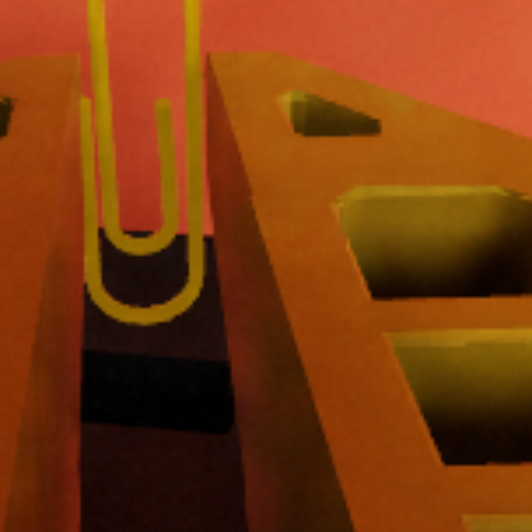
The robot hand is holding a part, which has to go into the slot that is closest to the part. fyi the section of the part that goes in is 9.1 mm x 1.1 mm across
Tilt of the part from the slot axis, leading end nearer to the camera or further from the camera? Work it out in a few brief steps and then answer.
If it were straight, the part would be seen about 34° from end-on
It's seen about 42° from end-on
Its rear end leans 42 - 34 = 8° further from the camera, so its leading end points nearer to the camera
Answer: nearer
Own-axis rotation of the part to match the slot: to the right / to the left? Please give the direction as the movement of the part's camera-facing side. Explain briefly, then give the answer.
Across its leading end, its midline runs from (104, 324) to (189, 319)
Matched to the slot, that would run from (104, 318) to (189, 324)
So it's rolled about 9° to the right
Answer: left
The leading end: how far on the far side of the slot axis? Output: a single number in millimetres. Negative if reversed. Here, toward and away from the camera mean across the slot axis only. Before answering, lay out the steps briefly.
Leading end at (146, 321), slot at (150, 391)
Gap along the axis ≈ 12.3 mm
Pushed straight in, it lands at (151, 413)
Its miss has a component of 22.5 px nearer to the camera
Scale that way ≈ 11.58 px/mm
Offset = 22.5 / 11.58 = 1.9 mm
Answer: -1.9
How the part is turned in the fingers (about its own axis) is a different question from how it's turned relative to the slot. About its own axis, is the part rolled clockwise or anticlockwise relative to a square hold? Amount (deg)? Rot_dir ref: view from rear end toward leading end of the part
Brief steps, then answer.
Across its leading end, its midline runs from (104, 324) to (189, 319)
Square in the fingers, that would run from (104, 322) to (189, 320)
So it's rolled about 2° anticlockwise
Answer: 2° anticlockwise
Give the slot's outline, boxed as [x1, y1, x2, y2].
[60, 348, 238, 436]
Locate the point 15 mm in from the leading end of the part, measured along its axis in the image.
(138, 170)
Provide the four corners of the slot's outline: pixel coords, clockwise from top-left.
(70, 348), (238, 362), (236, 436), (60, 420)
